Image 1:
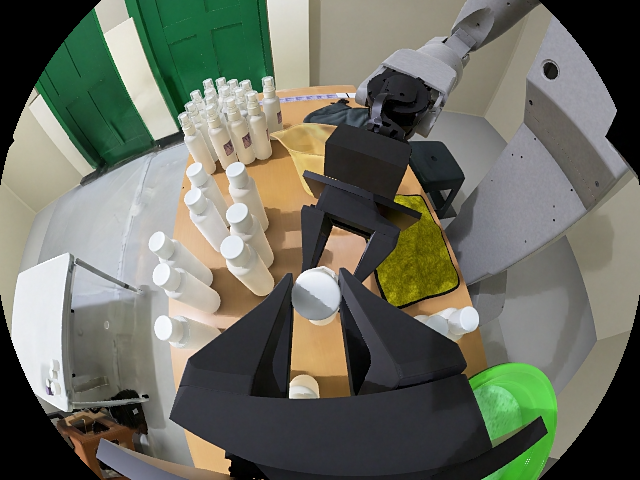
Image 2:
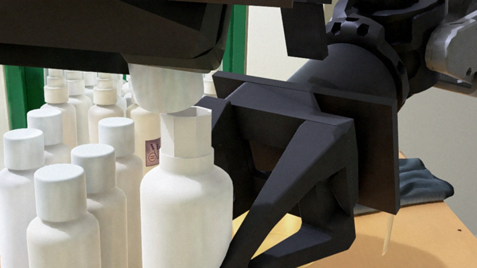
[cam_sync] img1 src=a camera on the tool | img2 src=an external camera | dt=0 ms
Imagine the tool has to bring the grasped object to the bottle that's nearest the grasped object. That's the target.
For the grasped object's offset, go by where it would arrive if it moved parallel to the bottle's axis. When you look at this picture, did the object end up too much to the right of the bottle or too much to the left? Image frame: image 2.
left

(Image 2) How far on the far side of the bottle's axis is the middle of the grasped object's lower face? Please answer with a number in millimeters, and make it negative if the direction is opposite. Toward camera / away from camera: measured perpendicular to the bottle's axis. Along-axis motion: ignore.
-6

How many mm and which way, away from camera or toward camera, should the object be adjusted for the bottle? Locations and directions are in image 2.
6 mm away from the camera.

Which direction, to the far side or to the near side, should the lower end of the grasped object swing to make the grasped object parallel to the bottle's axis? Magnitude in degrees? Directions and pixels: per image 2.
22° to the near side

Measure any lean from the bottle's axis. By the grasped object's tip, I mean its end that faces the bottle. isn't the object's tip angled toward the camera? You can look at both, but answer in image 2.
no

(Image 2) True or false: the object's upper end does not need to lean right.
false

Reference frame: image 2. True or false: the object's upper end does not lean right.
true

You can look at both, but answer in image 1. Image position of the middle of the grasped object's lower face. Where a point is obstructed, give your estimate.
(315, 289)

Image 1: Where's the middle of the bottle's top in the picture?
(321, 280)

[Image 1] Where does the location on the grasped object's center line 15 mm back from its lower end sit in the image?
(315, 294)

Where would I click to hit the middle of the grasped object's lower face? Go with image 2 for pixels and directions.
(169, 93)

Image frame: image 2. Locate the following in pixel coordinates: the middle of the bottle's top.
(186, 111)

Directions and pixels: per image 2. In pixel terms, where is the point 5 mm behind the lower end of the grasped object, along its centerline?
(167, 81)

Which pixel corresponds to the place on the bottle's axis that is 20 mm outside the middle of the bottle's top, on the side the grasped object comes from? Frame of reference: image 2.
(187, 58)

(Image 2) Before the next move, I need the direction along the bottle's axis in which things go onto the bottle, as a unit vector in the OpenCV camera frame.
[-0.03, 0.96, 0.27]

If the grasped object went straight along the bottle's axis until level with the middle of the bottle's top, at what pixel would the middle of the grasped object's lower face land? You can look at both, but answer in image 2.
(169, 115)

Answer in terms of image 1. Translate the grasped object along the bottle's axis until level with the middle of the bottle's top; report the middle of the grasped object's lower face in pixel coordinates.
(315, 293)
